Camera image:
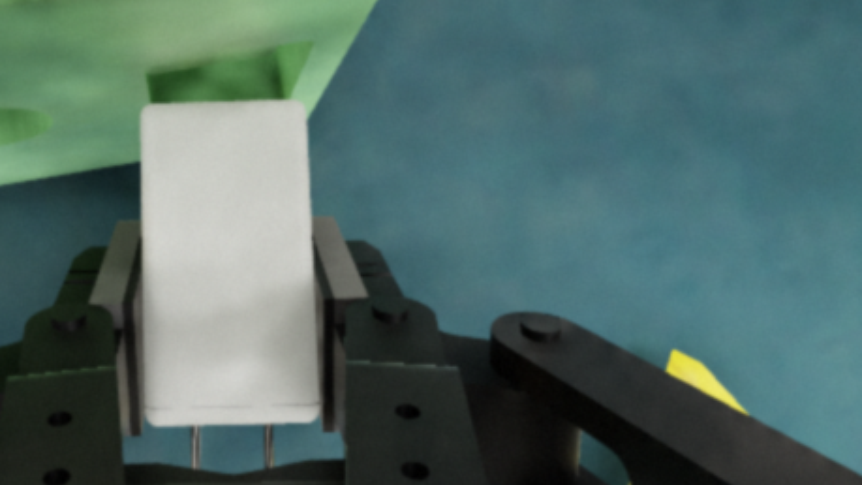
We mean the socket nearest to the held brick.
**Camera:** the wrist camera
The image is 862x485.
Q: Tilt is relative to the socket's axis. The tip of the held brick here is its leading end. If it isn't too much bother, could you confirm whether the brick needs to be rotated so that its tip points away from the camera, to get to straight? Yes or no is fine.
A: Yes

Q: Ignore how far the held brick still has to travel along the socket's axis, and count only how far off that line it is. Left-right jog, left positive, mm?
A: -1 mm

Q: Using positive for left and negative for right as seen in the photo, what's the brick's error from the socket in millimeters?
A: +1 mm

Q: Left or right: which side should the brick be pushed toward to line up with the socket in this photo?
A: right

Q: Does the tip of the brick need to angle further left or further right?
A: Further left

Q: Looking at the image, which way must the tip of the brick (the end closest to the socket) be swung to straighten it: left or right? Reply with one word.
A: left

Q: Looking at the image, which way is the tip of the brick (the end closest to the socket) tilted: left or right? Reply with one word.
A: right
